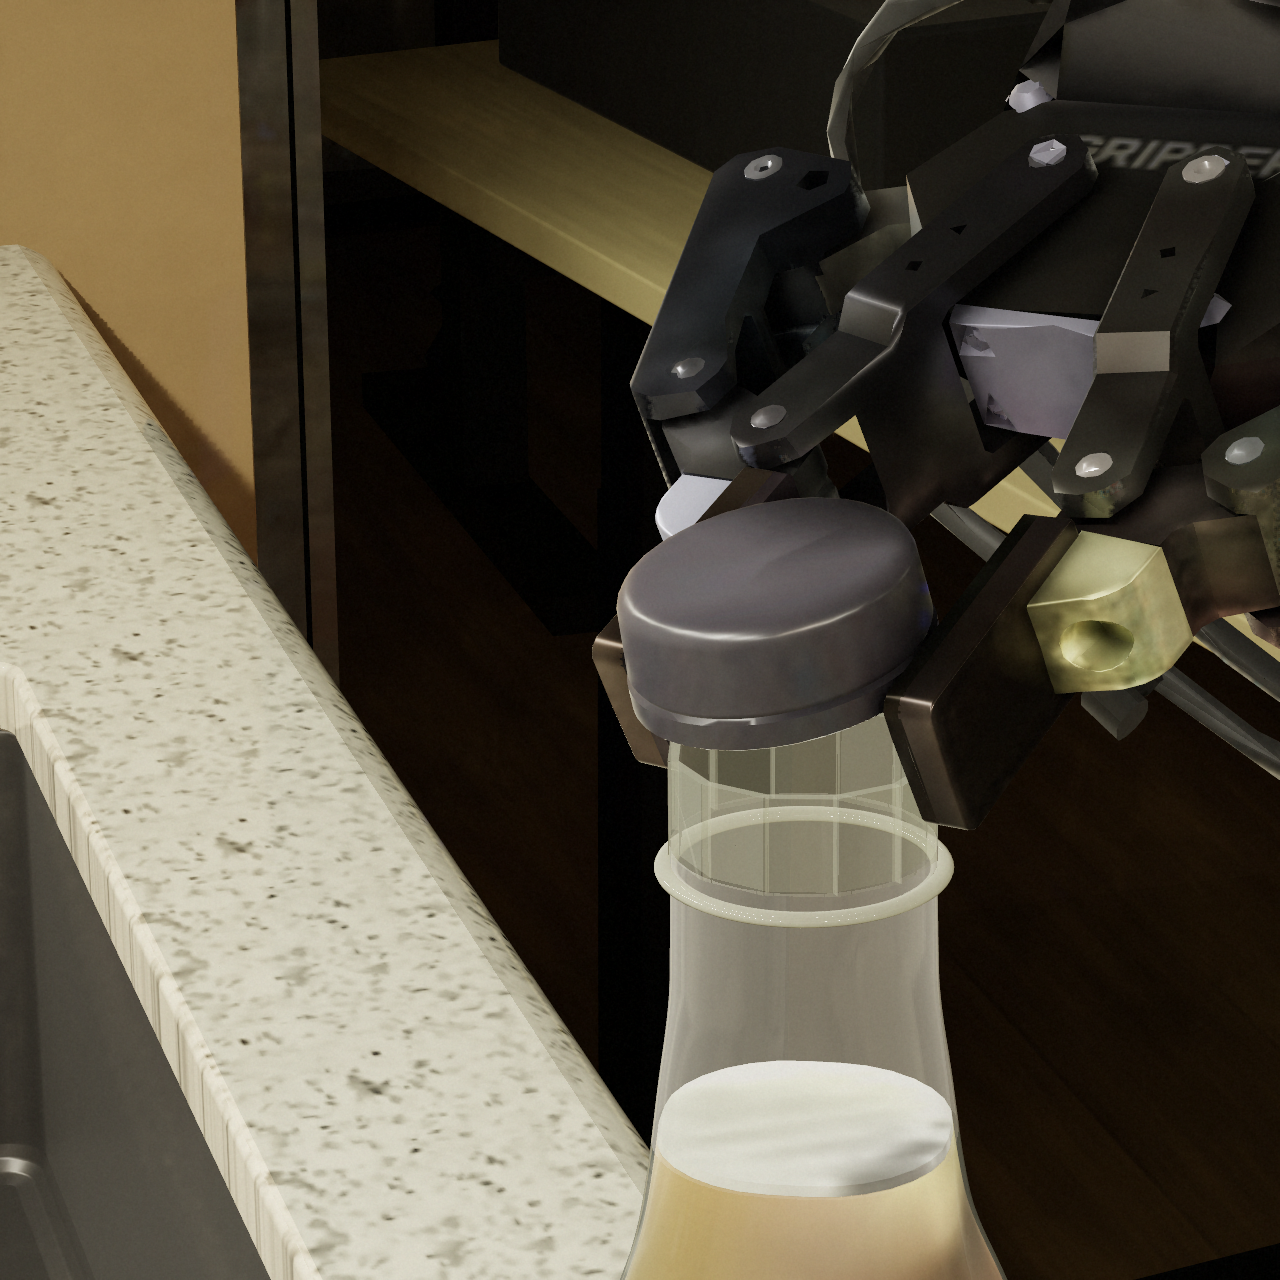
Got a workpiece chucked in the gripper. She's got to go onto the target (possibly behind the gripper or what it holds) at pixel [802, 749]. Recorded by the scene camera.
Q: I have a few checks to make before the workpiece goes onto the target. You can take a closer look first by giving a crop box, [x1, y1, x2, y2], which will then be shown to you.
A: [520, 420, 1000, 900]
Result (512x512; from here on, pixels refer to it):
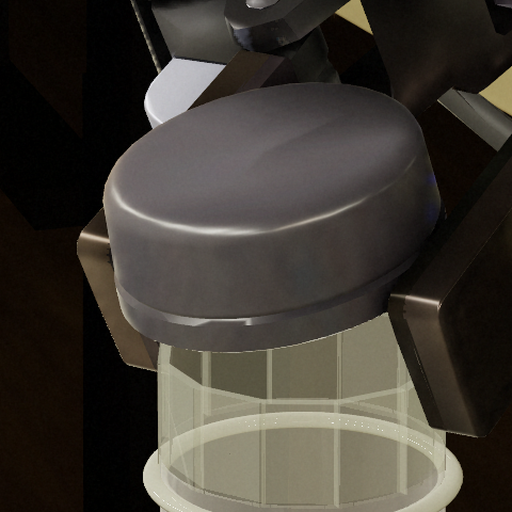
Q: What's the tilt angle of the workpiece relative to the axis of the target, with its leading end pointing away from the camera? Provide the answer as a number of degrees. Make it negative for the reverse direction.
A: 7
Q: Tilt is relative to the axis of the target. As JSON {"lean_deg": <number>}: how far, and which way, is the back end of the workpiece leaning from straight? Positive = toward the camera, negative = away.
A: {"lean_deg": 7}
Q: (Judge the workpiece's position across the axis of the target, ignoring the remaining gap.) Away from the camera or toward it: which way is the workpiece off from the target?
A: away
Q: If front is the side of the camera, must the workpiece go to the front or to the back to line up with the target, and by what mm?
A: To the front, 1 mm.
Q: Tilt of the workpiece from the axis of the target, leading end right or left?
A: right
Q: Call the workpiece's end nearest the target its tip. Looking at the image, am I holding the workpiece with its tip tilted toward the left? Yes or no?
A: No
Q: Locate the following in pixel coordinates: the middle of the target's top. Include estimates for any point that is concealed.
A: x=301, y=351
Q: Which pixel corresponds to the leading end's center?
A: x=286, y=269
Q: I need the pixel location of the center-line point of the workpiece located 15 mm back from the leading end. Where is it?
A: x=261, y=157
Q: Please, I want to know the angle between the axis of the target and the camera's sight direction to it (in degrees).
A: 69°
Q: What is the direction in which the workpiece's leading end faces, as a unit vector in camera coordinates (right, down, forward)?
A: [0.21, 0.88, 0.43]
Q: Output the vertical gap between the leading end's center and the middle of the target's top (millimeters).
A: 10 mm
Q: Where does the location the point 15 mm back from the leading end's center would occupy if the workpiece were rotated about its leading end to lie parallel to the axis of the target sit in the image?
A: x=286, y=149
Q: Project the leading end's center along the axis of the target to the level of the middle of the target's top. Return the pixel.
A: x=286, y=348
